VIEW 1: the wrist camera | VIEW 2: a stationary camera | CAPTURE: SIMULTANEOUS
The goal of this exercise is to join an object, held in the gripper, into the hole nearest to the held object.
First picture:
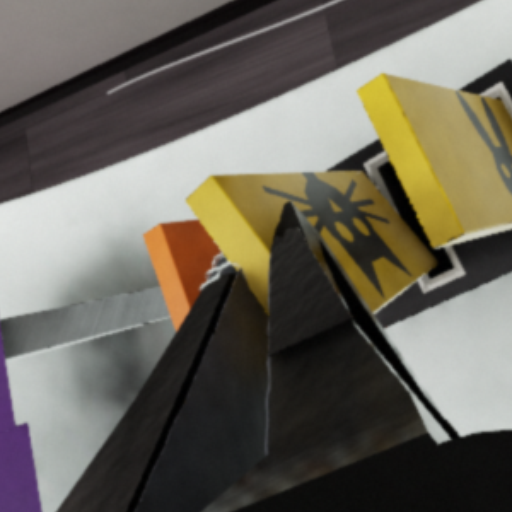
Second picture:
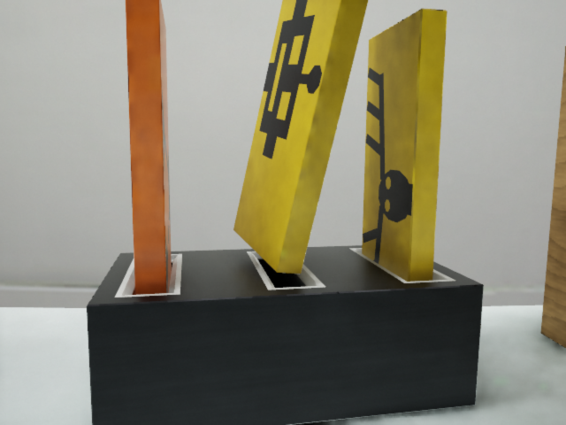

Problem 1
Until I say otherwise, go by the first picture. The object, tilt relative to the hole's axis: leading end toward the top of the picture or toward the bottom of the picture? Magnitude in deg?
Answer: 2.2 degrees up
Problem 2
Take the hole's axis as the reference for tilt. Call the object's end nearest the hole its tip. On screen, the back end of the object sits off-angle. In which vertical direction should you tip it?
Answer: Up
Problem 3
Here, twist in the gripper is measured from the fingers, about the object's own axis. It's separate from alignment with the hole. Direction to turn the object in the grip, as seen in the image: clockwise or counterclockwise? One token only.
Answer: clockwise
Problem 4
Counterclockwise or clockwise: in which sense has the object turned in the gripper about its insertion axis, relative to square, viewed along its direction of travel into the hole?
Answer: Counterclockwise
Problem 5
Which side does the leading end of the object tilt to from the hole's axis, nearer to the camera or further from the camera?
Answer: further
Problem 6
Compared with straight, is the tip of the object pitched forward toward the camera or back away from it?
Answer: The tip is pitched back away from the camera.
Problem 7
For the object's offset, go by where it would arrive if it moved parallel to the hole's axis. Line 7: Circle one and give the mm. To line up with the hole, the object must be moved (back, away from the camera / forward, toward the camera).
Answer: Forward, toward the camera, 5 mm
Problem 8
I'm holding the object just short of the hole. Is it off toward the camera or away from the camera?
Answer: It's off away from the camera.
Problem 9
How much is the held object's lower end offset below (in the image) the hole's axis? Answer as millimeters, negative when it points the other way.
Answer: +1
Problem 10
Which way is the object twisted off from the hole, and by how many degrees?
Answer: Counterclockwise, 13.0°
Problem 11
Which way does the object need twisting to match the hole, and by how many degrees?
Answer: Clockwise, 13.0°
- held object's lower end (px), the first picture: [390, 222]
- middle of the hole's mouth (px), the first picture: [411, 216]
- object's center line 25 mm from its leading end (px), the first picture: [366, 230]
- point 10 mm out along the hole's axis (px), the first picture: [396, 218]
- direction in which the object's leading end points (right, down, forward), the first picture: [0.37, 0.06, 0.93]
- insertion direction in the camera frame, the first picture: [0.57, 0.05, 0.82]
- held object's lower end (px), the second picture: [263, 250]
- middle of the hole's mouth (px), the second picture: [280, 266]
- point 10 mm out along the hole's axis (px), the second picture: [281, 231]
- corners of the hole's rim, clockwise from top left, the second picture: [252, 252], [285, 251], [317, 285], [274, 287]
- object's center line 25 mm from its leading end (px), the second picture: [283, 161]
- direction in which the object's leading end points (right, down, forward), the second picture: [-0.22, 0.96, 0.19]
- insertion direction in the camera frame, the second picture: [-0.01, 0.99, 0.14]
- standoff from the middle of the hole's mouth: 5 mm
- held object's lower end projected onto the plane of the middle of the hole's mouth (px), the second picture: [263, 267]
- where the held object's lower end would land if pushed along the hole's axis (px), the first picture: [397, 221]
